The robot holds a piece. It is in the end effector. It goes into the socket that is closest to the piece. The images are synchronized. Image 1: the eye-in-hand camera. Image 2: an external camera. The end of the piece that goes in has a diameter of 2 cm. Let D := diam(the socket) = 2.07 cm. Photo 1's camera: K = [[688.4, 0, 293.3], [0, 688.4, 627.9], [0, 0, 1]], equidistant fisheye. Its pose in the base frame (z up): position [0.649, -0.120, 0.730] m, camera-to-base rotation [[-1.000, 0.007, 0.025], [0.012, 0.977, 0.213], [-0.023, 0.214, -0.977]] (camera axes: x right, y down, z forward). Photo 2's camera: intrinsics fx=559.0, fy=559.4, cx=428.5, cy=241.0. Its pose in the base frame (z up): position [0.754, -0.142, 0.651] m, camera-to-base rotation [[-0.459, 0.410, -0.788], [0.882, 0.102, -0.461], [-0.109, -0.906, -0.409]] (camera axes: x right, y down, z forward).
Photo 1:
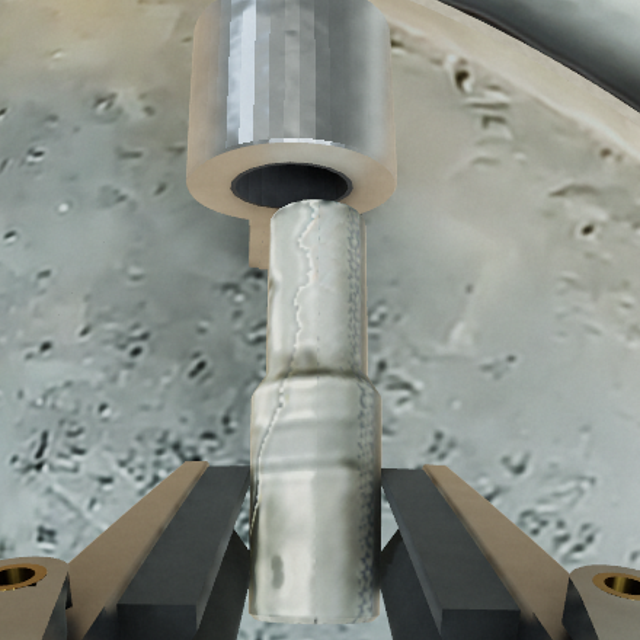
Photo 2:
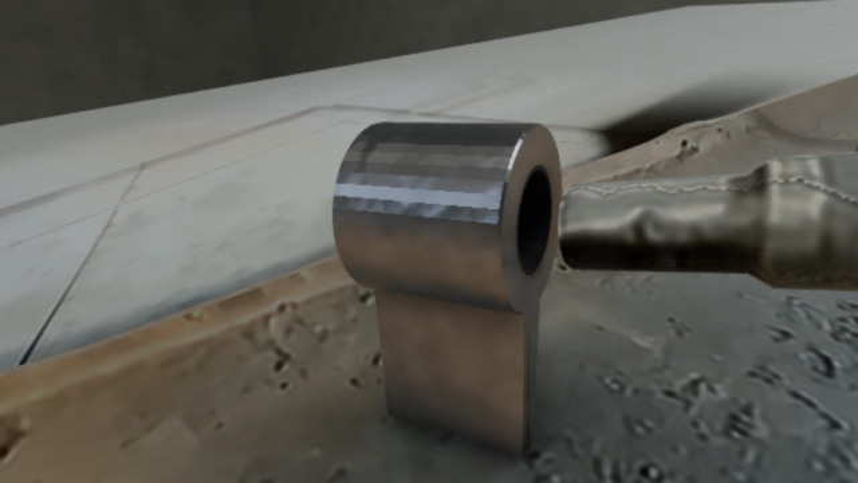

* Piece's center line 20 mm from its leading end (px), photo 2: [674, 225]
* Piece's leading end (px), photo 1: [317, 221]
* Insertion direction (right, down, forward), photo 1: [0.00, -0.98, -0.21]
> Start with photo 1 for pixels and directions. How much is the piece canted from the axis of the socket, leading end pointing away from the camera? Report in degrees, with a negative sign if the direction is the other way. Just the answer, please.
7
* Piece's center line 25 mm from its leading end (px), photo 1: [317, 340]
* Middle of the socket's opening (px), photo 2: [535, 220]
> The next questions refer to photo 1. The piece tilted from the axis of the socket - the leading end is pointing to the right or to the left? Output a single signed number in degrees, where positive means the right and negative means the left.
0
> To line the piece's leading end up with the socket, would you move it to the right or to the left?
Left
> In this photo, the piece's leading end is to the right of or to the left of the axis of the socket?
Right
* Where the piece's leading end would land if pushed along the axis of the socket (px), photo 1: [317, 193]
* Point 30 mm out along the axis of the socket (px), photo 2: [696, 235]
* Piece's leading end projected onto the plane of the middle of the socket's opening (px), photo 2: [543, 224]
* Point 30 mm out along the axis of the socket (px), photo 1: [291, 336]
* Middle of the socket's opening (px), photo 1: [291, 187]
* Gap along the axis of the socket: 6.0 mm
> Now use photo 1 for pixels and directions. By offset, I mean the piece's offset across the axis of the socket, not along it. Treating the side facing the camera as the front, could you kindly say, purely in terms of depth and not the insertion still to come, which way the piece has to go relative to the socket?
Toward the front
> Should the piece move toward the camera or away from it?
toward
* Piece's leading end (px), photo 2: [571, 227]
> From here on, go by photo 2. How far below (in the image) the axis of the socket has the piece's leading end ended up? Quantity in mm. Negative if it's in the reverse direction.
0.7
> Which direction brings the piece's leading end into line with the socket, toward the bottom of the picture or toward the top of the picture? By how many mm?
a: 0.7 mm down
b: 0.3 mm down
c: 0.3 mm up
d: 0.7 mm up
d
